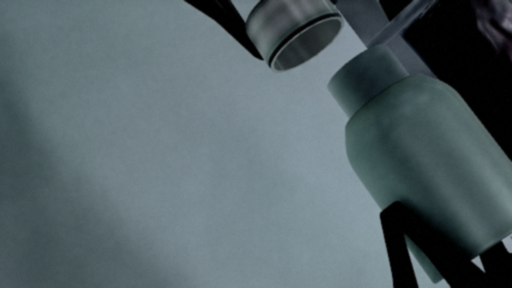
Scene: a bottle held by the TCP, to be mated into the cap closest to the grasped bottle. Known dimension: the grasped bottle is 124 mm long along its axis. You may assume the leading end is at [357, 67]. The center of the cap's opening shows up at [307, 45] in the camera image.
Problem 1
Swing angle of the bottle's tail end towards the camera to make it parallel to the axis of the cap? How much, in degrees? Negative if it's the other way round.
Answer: -0.3

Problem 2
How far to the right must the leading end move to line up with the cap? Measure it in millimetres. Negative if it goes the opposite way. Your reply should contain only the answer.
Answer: -16
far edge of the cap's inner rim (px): [315, 55]
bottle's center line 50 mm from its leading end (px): [408, 136]
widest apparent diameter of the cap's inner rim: 80 px
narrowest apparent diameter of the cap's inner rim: 26 px
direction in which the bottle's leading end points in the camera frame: [-0.54, -0.80, 0.27]
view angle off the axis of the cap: 71.1 degrees
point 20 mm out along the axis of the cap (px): [326, 72]
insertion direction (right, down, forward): [-0.52, -0.81, 0.26]
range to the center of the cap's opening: 46.3 cm
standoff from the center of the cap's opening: 28 mm
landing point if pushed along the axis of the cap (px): [331, 30]
